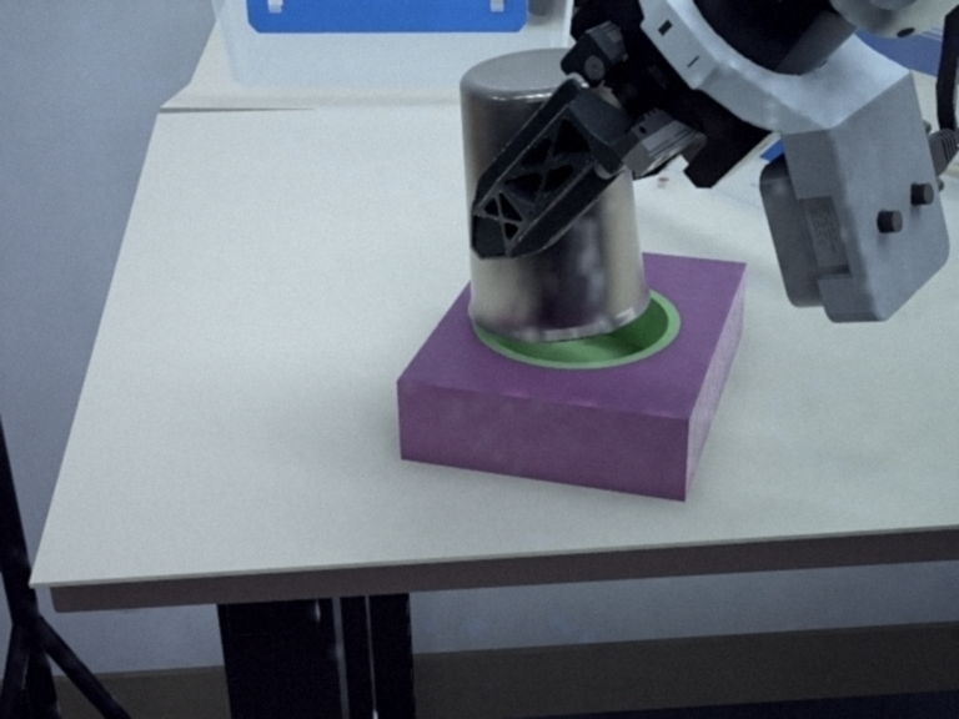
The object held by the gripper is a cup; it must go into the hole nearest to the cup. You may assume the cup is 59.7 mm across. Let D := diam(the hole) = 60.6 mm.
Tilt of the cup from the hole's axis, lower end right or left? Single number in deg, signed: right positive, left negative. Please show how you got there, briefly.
Lower end at x=559, y=301
50 mm back along its center line: x=546, y=157
If it were straight, that would be at x=559, y=157
The difference has a component of 13.6 px left
At about 3.21 px/mm, that's 13.6 / 3.21 = 4.2 mm
Its top leans asin(4.2 / 50) = 5° that way, so its lower end points right
=> 5
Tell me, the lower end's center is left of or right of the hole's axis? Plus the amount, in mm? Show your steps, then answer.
Lower end at x=559, y=301, hole at x=575, y=318
Gap along the axis ≈ 5.9 mm
Pushed straight in, it lands at x=559, y=317
Its miss has a component of 16.8 px left
Scale that way ≈ 3.05 px/mm
Offset = 16.8 / 3.05 = 5.5 mm
=> left, 5.5 mm
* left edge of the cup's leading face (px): x=468, y=308
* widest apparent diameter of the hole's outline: 185 px
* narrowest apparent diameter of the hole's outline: 83 px
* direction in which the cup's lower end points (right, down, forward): [0.11, 0.89, 0.45]
